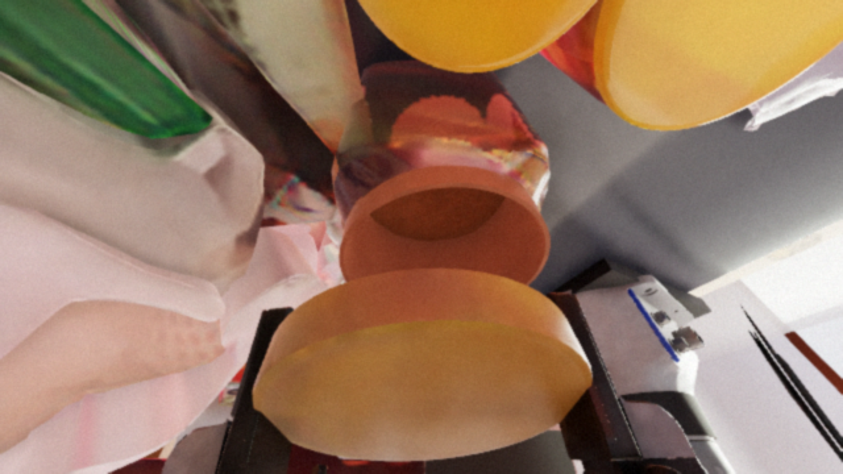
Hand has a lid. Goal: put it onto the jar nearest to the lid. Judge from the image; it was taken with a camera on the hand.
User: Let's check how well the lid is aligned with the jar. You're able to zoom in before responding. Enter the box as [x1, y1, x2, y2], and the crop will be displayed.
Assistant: [150, 4, 620, 474]
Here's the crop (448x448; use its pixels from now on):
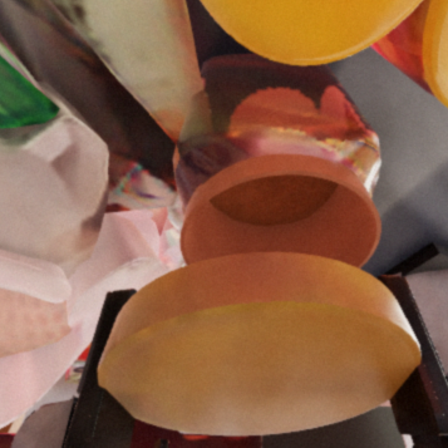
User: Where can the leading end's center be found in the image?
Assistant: [260, 348]
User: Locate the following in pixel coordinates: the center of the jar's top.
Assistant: [280, 251]
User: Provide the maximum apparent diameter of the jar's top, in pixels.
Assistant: 202
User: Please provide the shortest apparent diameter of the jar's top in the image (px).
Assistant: 127
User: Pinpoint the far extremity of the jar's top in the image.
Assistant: [281, 298]
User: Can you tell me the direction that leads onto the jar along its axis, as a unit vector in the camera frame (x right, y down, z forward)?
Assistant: [-0.04, -0.72, 0.69]
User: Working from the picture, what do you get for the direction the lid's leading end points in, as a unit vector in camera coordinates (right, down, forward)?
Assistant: [-0.05, -0.63, 0.78]
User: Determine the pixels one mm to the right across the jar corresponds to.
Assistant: 2.6
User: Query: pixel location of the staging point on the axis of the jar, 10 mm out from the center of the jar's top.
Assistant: [282, 274]
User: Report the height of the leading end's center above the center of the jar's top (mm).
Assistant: 34.6
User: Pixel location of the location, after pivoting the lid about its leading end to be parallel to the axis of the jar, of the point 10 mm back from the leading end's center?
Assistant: [262, 388]
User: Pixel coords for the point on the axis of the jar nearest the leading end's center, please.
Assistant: [291, 346]
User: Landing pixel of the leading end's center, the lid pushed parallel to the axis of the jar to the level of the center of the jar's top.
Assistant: [256, 252]
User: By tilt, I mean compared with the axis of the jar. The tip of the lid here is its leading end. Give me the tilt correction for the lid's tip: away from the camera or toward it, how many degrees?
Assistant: Toward the camera, 7.1°
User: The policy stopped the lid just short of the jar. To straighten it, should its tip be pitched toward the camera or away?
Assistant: Its tip should be pitched toward the camera.
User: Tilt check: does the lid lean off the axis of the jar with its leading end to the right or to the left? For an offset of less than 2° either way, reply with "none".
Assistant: none
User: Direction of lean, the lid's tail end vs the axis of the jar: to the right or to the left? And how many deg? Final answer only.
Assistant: 1.3° right
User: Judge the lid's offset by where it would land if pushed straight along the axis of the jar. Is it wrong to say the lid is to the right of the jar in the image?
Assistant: Yes
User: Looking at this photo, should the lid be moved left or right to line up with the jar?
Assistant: It should be moved right.
